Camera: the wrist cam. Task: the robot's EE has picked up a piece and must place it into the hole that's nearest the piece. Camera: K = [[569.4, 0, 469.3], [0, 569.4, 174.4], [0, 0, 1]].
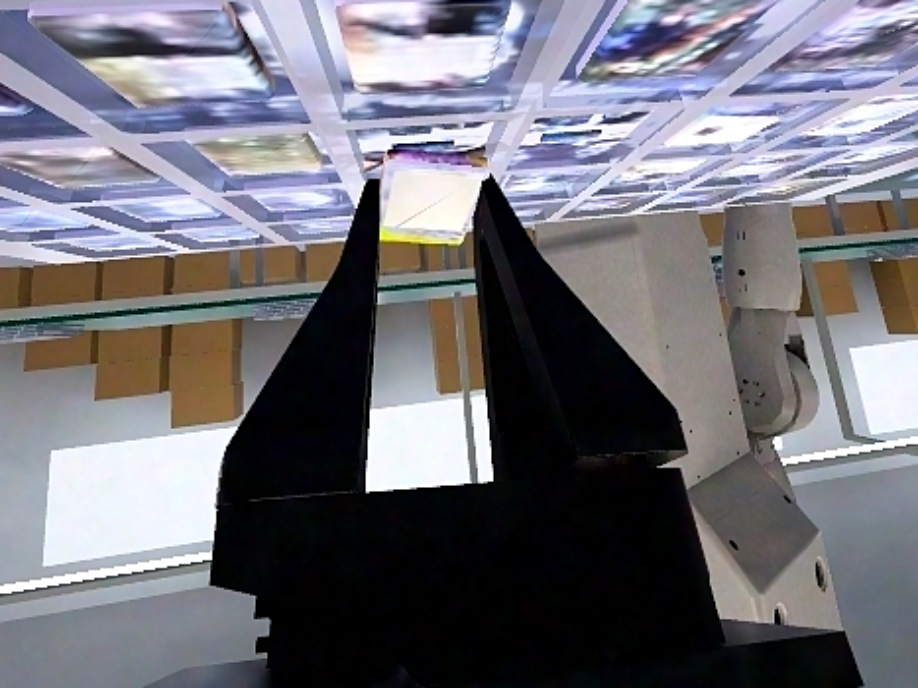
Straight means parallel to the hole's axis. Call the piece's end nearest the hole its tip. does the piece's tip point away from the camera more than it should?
yes
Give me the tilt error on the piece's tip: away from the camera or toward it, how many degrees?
Away from the camera, 28°
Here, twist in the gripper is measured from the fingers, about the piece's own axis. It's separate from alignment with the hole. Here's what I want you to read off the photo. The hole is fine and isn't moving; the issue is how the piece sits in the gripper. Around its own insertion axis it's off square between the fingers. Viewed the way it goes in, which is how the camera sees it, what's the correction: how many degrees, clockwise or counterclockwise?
7 degrees counterclockwise
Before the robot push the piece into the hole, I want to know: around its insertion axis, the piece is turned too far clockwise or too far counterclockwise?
Too far clockwise
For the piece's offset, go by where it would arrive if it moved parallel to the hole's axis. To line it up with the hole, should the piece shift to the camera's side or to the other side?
the camera's side
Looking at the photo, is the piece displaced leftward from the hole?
Yes
